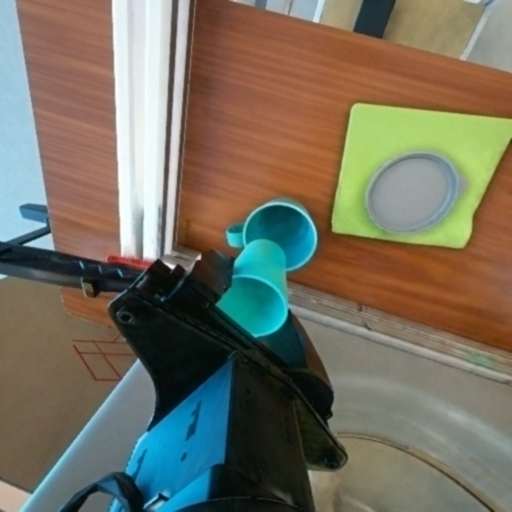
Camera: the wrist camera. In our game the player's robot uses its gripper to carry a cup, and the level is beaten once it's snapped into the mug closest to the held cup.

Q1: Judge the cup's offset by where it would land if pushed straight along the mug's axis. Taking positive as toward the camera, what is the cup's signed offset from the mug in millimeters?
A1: -4.5 mm
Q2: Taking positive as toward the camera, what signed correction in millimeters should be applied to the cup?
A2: +4.5 mm
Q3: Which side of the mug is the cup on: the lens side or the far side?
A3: the far side
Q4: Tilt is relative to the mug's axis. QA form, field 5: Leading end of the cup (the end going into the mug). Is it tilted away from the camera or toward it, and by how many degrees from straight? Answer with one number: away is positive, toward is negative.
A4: -3°
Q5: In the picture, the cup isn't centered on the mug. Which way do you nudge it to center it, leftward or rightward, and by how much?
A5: Rightward, 5.7 mm
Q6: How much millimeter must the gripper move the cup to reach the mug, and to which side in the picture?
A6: 5.7 mm to the right
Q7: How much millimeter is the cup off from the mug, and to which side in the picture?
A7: 5.7 mm to the left
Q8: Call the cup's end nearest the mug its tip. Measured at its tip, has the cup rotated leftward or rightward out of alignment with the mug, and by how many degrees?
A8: Leftward, 2°
